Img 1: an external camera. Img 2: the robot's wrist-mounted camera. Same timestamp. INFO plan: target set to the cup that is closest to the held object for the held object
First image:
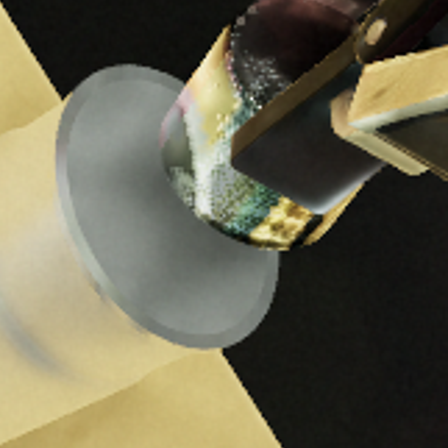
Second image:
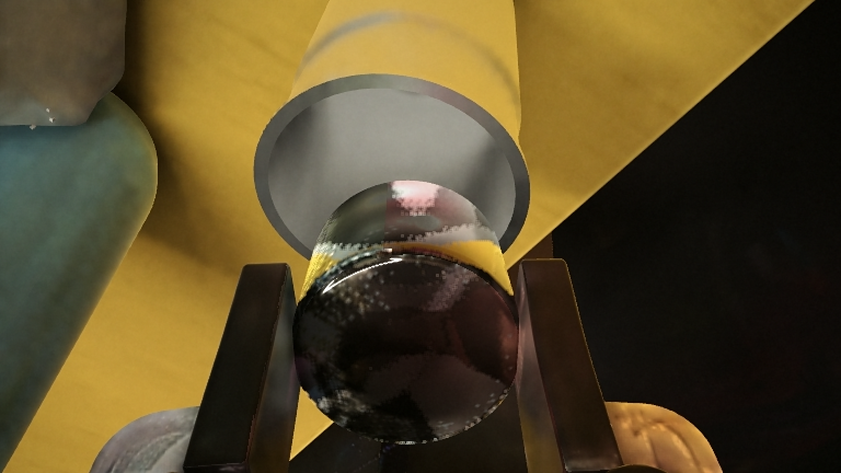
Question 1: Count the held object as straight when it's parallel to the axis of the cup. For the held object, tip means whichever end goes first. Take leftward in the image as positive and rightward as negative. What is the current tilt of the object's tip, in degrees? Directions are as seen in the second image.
3°
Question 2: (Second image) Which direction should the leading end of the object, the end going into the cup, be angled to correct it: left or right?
right
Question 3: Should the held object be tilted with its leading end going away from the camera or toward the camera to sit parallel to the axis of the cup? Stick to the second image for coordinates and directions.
Toward
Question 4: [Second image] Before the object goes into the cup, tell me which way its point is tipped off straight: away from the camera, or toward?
Away
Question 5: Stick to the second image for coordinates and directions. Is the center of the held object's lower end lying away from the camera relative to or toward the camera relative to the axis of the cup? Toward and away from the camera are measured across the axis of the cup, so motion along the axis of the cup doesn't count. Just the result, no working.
Away
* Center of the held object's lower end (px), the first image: (248, 170)
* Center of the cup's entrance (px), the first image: (167, 206)
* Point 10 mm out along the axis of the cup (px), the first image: (203, 187)
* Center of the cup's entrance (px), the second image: (391, 194)
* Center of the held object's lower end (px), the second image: (407, 268)
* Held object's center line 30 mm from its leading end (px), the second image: (406, 351)
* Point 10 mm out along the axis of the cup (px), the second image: (385, 227)
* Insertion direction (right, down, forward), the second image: [0.09, -0.69, 0.72]
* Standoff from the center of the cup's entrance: 15.6 mm
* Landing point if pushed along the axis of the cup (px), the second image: (414, 215)
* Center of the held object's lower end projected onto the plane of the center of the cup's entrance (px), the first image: (192, 199)
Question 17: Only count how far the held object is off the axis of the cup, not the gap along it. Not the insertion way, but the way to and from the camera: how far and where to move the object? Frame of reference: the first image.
7.3 mm closer to the camera
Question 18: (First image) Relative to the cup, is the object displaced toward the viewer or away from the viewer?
Away from the viewer
